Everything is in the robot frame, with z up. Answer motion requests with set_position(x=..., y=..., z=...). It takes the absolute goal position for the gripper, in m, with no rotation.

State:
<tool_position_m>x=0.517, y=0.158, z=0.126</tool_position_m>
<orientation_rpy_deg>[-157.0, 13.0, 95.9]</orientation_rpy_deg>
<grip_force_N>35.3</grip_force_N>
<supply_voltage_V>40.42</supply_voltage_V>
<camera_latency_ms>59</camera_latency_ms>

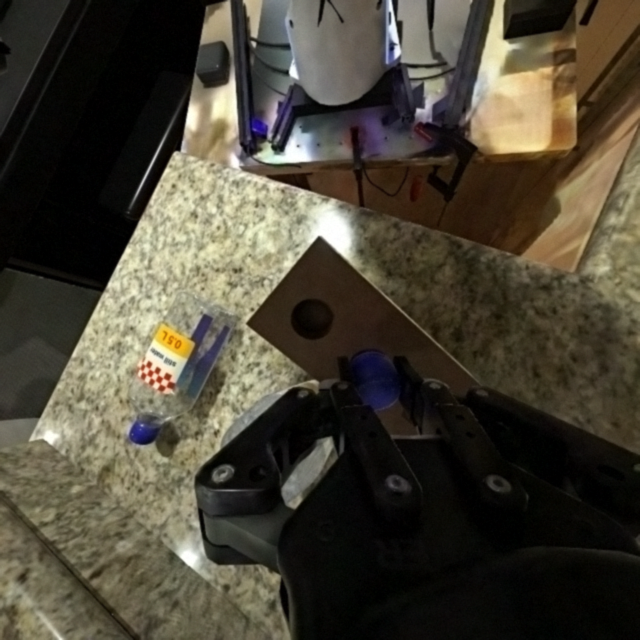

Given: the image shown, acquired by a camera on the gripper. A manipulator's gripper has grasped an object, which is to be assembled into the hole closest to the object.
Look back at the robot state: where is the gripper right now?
x=0.517, y=0.158, z=0.126
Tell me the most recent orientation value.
[-157.0, 13.0, 95.9]
